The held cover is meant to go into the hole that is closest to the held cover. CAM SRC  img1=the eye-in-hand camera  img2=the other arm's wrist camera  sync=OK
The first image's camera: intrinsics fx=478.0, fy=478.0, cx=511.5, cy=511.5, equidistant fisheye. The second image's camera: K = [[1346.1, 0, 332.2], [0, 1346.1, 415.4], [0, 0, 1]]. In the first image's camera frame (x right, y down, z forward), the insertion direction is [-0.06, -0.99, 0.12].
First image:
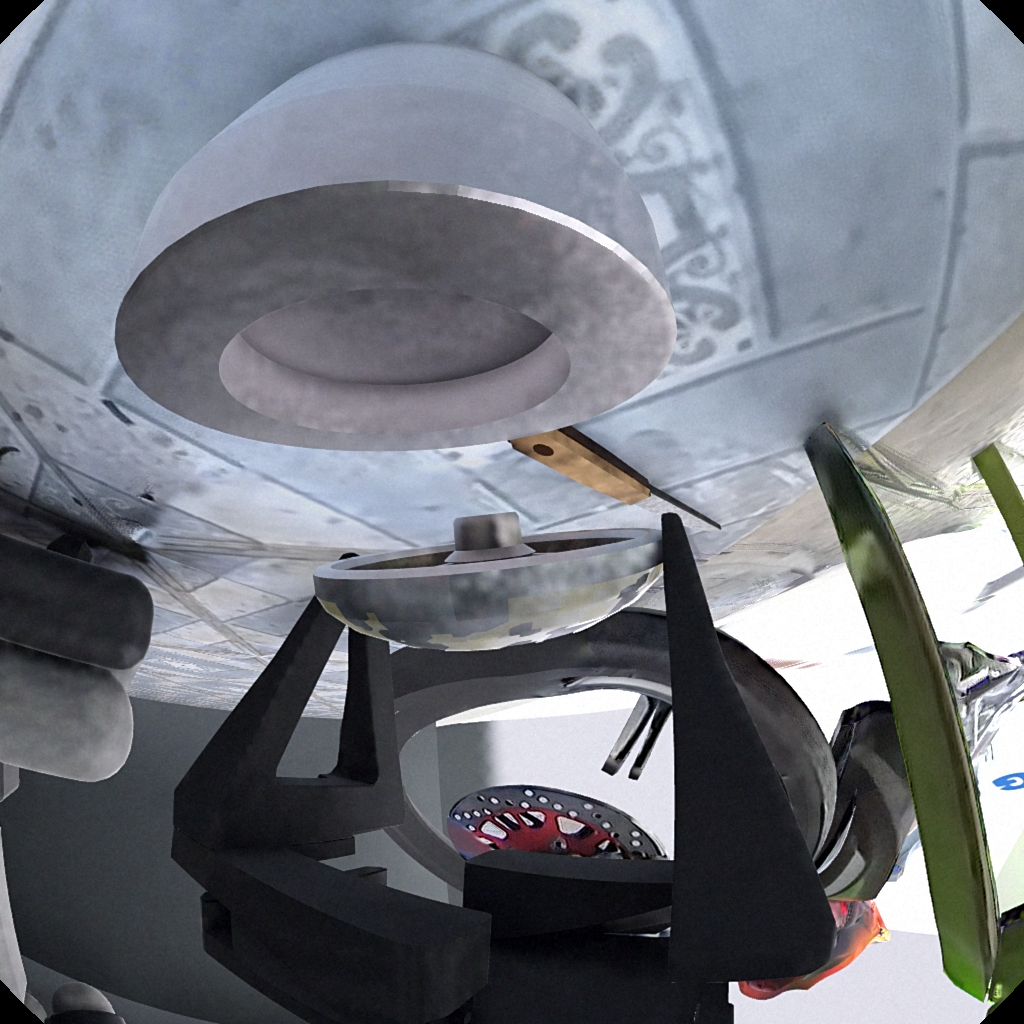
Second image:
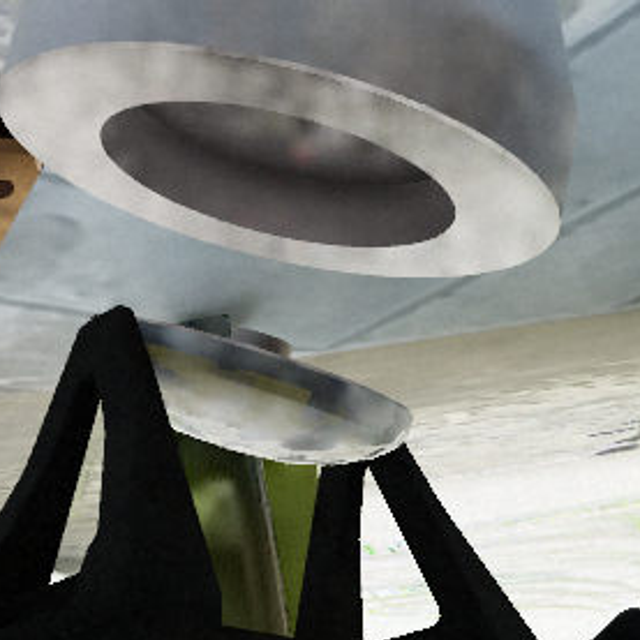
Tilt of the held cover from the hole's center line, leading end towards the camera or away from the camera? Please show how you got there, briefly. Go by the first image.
If it were straight, the held cover would be seen about 84° from end-on
It's seen about 90° from end-on
Its tail end leans 90 - 84 = 6° away from the camera, so its leading end points towards the camera
Final answer: Towards

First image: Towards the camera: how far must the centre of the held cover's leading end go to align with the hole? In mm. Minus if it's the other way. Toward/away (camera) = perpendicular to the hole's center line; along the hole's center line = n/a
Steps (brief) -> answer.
The first image: leading end at (485, 514), hole at (394, 384)
The second image: leading end at (263, 336), hole at (277, 182)
Let g be the gap along the axis, d the offset away from the first image's camera, and s the offset to the right in the first image
s ≈ 19.3 mm
In the first image it looks 27.8 mm out along the axis: 0.92 g + 0.38 d - 0.04 s = 27.8
In the second image it looks 4.7 mm across the axis (right is positive): -0.94 d + 0.34 s = 4.7
Solving: g = 30.2 mm, d = 2.0 mm
Final answer: 2.0

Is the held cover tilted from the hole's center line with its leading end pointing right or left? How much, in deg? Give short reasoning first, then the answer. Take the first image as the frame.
Leading end at (485, 514)
20 mm back along its center line: (495, 605)
If it were straight, that would be at (490, 606)
The difference has a component of 5.9 px right
At about 4.57 px/mm, that's 5.9 / 4.57 = 1.3 mm
Its tail end leans asin(1.3 / 20) = 4° that way, so its leading end points left
Final answer: Left, 4 degrees

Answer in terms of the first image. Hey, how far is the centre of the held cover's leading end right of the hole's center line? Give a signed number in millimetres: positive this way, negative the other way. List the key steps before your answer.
Leading end at (485, 514), hole at (394, 384)
Gap along the axis ≈ 30.0 mm
Pushed straight in, it lands at (479, 385)
Its miss has a component of 84.8 px right
Scale that way ≈ 4.39 px/mm
Offset = 84.8 / 4.39 = 19.3 mm
Final answer: 19.3

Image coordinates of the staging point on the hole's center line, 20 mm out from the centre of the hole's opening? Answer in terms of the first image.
(394, 471)

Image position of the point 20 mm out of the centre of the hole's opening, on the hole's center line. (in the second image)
(257, 269)

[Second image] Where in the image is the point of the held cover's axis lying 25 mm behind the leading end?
(230, 441)

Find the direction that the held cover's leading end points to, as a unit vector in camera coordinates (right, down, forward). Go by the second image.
[0.29, -0.95, 0.08]

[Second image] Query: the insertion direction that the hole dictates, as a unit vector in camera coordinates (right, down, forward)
[0.21, -0.96, 0.17]

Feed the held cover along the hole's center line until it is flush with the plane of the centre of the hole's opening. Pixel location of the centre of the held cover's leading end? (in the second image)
(291, 213)
